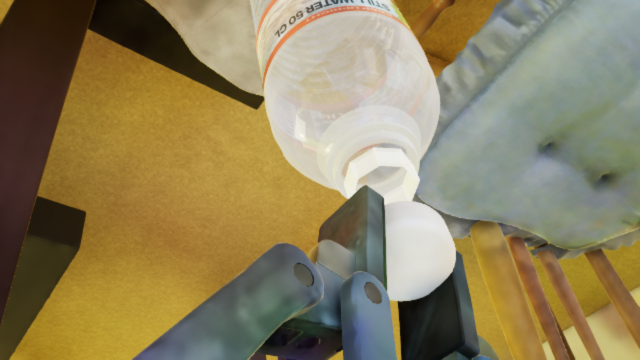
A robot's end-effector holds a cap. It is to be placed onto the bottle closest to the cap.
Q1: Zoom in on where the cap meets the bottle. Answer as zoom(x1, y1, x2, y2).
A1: zoom(280, 120, 500, 340)
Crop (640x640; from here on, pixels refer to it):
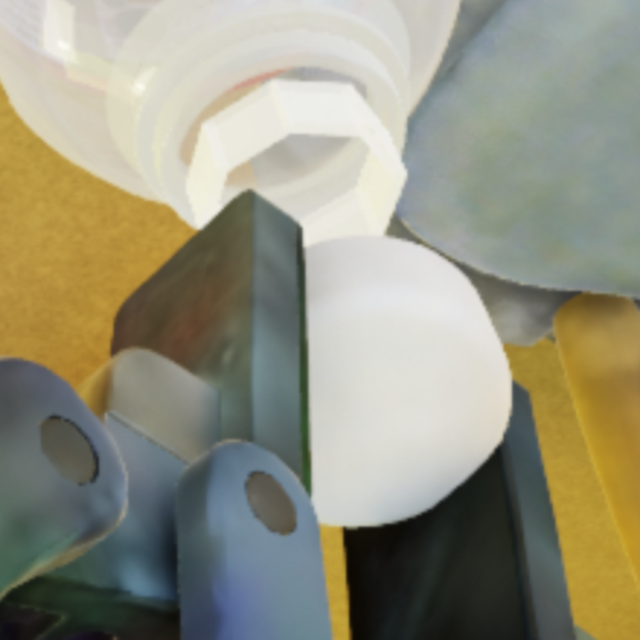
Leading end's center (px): (349, 356)
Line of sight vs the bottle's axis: 45°
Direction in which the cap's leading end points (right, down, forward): [-0.07, -0.45, 0.89]
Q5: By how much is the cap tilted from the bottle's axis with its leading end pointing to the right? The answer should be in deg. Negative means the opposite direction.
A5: 0
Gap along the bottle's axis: 18.8 mm
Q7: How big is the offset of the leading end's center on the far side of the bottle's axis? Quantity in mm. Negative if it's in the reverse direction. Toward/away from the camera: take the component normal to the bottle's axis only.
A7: 4.0
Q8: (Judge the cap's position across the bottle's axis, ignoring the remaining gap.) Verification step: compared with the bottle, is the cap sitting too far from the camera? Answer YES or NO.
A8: YES
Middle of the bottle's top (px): (302, 201)
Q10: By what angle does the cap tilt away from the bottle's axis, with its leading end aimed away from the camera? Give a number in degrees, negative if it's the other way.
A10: 15
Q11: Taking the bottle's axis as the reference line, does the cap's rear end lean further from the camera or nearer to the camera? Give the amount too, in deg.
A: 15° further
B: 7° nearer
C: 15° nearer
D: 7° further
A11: C
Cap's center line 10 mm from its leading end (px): (370, 414)
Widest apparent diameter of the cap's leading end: 283 px
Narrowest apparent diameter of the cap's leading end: 231 px
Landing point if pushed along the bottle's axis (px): (303, 229)
